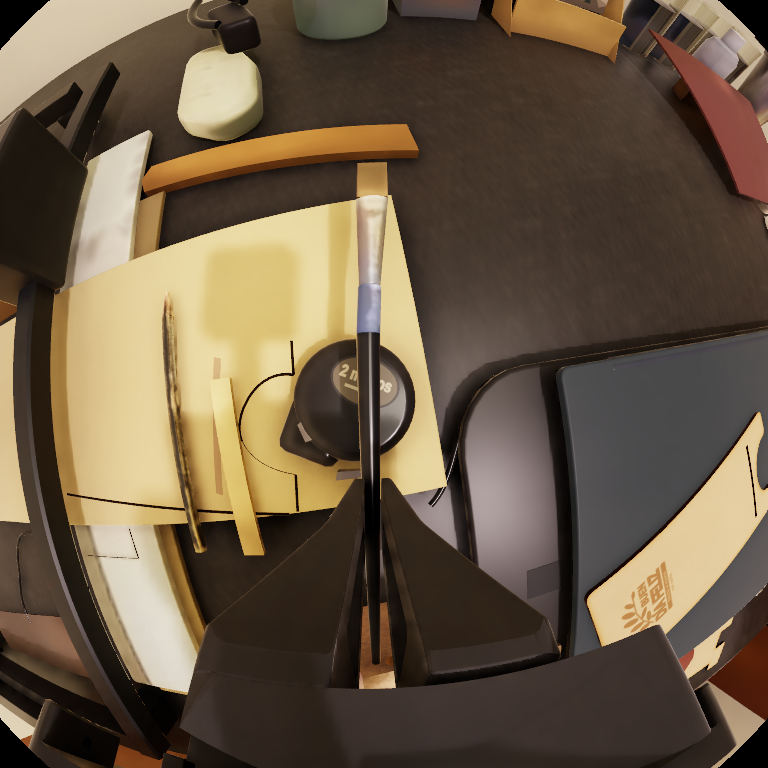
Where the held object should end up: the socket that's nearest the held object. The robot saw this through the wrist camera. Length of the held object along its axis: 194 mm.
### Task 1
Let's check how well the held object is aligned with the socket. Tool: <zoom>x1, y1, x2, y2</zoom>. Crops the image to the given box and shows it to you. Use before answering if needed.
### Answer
<zoom>320, 590, 420, 690</zoom>
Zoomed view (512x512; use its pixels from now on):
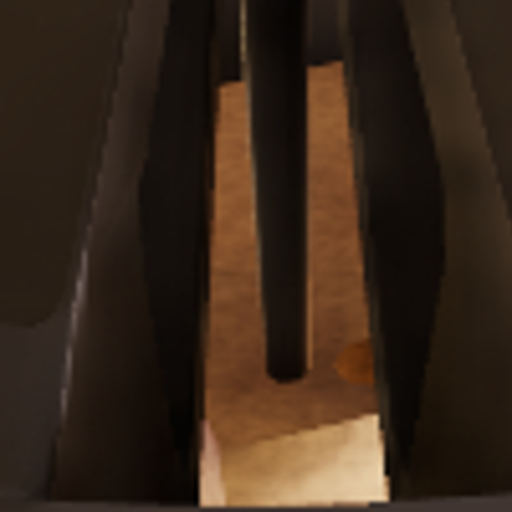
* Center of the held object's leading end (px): [287, 369]
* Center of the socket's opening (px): [374, 361]
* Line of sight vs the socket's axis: 49°
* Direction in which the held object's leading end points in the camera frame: [0.01, 1.00, -0.03]
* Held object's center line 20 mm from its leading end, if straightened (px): [262, 178]
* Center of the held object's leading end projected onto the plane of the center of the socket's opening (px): [289, 387]
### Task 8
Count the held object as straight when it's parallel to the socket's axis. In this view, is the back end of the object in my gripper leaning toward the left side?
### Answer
No
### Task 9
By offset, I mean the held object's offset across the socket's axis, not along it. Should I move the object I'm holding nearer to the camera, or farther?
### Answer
I should move it farther.
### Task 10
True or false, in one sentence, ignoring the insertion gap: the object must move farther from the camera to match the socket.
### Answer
True, it must move farther from the camera.
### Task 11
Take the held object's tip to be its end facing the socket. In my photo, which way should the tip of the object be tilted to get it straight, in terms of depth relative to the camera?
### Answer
Toward the camera
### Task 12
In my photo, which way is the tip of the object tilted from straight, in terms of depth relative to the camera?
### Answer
Away from the camera
